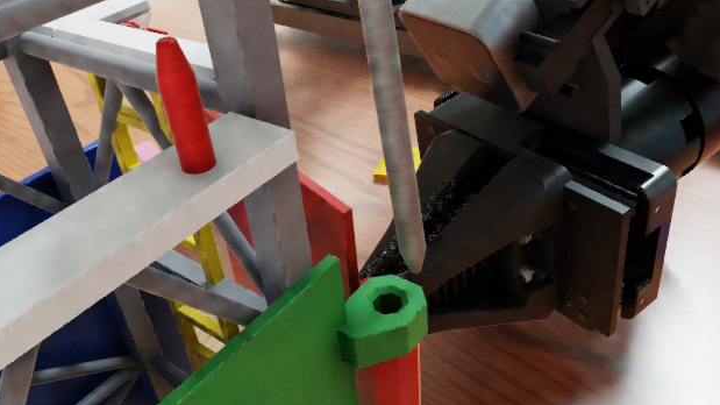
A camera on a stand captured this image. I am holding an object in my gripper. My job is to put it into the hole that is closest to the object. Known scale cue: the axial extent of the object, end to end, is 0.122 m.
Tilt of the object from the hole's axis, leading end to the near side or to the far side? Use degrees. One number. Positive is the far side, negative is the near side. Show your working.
If it were straight, the object would be seen about 49° from end-on
It's seen about 56° from end-on
Its top leans 56 - 49 = 7° to the far side, so its leading end points to the near side
=> -7
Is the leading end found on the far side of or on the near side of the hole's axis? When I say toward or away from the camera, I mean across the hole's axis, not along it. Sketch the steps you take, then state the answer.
Leading end at (416, 271), hole at (387, 299)
Gap along the axis ≈ 4.1 mm
Pushed straight in, it lands at (416, 284)
Its miss has a component of 13.9 px to the far side
Scale that way ≈ 2.98 px/mm
Offset = 13.9 / 2.98 = 4.7 mm
=> Far side
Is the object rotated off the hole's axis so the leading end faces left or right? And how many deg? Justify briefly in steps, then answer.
Leading end at (416, 271)
50 mm back along its center line: (383, 56)
If it were straight, that would be at (409, 64)
The difference has a component of 25.3 px left
At about 5.43 px/mm, that's 25.3 / 5.43 = 4.7 mm
Its top leans asin(4.7 / 50) = 5° that way, so its leading end points right
=> Right, 5°
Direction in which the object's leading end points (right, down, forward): [0.20, 0.85, 0.49]
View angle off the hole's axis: 46°
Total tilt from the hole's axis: 9°
